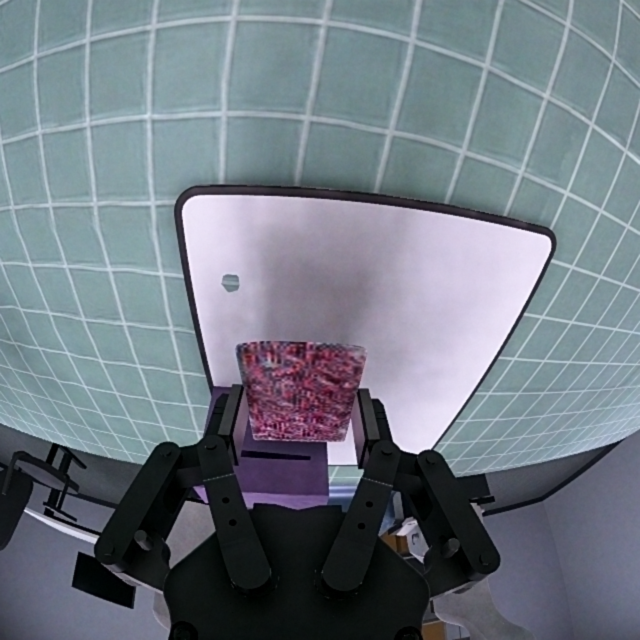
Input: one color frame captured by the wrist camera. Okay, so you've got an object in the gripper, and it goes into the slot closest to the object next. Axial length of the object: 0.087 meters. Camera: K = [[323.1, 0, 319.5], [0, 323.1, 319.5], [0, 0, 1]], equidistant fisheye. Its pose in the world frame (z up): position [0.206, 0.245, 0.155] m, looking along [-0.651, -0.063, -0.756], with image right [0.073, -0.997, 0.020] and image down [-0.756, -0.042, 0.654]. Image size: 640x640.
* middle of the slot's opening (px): [265, 455]
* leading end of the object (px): [299, 440]
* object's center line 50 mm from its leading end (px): [300, 394]
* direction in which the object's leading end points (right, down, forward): [-0.06, 0.76, 0.65]
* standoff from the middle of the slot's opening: 1.92 cm
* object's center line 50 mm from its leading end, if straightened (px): [301, 394]
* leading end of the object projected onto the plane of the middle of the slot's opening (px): [298, 453]
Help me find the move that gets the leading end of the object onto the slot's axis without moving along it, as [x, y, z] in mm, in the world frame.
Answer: [0.0, 22.2, 2.2]
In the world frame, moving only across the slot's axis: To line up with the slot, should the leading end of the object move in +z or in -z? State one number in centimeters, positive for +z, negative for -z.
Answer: 0.22
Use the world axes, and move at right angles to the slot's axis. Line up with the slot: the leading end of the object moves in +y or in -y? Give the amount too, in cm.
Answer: +y, 2.22 cm
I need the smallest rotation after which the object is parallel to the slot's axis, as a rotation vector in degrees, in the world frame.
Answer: [0, 0, -1]
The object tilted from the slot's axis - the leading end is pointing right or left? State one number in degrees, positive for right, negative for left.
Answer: 1
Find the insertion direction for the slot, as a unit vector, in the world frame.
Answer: [-1.00, 0.00, 0.00]
